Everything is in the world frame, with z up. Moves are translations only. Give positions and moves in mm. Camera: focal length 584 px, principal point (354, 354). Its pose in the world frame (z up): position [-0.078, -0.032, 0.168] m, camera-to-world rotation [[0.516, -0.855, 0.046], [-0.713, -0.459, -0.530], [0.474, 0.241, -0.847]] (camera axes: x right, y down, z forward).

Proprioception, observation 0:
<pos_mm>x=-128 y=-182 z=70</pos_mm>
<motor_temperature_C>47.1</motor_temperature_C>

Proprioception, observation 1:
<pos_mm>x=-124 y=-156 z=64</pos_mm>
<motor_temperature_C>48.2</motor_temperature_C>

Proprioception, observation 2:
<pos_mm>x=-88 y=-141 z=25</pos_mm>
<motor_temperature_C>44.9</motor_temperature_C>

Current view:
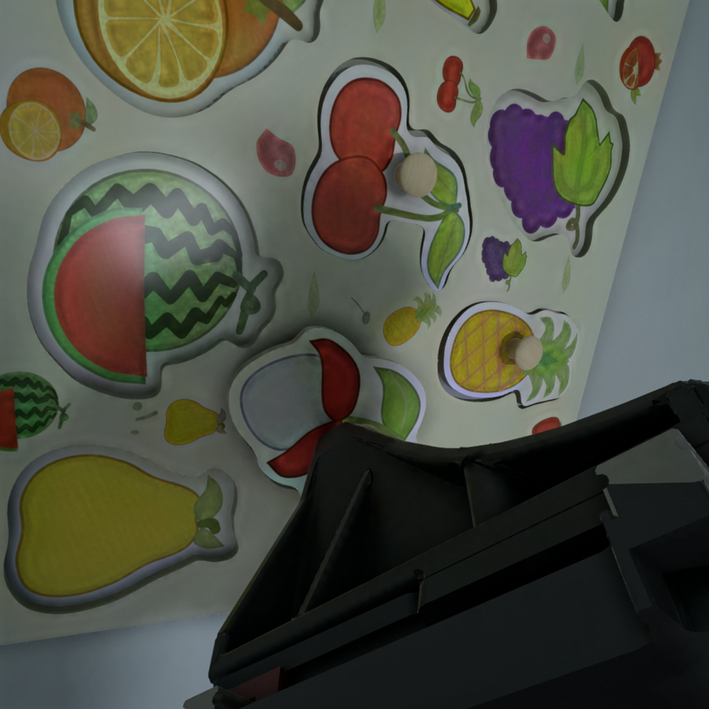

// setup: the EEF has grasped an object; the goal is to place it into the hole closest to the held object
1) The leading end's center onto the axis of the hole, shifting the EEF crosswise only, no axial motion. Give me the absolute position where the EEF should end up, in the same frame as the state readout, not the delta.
x=-90 y=-146 z=25

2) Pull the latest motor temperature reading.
44.9 C
